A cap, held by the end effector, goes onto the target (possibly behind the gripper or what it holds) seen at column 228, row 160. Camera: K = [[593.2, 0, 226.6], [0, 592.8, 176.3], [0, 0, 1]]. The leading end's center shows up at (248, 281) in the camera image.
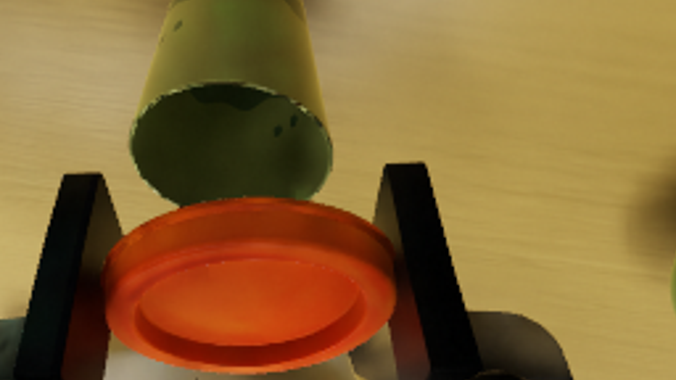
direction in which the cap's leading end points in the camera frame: [-0.02, -0.77, 0.64]
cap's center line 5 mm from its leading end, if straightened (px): (246, 306)
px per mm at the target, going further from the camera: 3.0
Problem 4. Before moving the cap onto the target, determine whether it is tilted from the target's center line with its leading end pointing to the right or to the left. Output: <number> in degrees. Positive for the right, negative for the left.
-8.0
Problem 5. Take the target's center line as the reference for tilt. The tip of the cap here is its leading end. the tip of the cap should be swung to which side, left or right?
right
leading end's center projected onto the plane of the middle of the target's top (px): (263, 152)
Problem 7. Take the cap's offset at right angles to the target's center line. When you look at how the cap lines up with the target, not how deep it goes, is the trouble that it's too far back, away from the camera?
No
